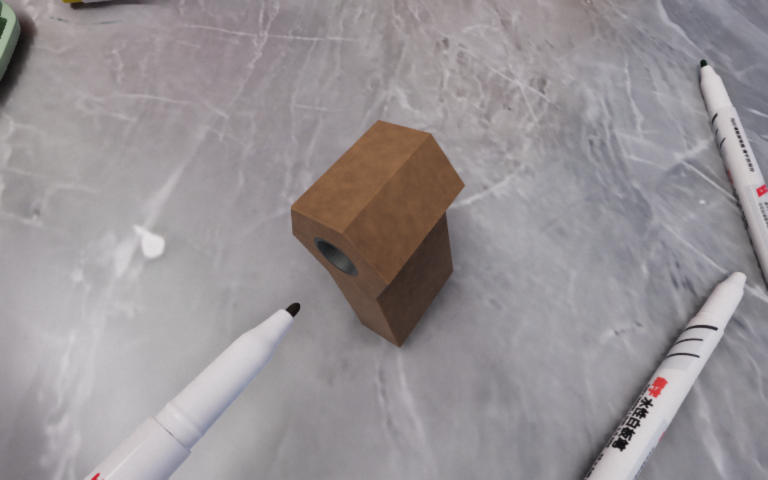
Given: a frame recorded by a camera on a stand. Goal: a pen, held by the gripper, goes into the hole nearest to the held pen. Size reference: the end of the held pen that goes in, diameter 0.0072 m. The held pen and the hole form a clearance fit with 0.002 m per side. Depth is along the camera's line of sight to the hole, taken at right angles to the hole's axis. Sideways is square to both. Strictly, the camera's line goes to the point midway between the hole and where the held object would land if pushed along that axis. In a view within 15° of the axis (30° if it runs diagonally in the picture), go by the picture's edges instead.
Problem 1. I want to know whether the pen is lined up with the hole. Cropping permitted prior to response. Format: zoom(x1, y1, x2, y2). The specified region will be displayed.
zoom(160, 200, 410, 450)
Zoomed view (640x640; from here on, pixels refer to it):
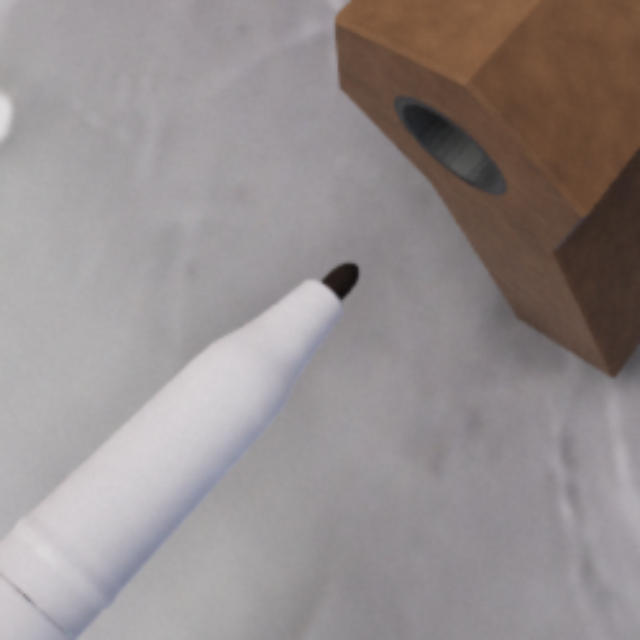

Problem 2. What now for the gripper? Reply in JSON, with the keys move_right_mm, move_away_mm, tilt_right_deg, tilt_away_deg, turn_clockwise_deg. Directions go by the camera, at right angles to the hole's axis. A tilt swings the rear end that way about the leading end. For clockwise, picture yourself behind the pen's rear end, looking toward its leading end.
{"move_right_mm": -0.7, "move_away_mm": -2.7, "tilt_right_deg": 3, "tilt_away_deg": 12, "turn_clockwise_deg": 0}
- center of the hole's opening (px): (449, 146)
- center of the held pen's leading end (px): (356, 265)
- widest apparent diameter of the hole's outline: 122 px
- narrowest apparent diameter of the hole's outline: 34 px
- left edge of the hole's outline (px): (403, 106)
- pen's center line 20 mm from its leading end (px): (180, 445)
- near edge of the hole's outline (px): (461, 132)
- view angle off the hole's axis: 74 deg
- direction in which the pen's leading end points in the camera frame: [0.55, -0.60, 0.58]
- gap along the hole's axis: 13 mm
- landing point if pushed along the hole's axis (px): (449, 157)
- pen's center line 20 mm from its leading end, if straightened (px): (190, 456)
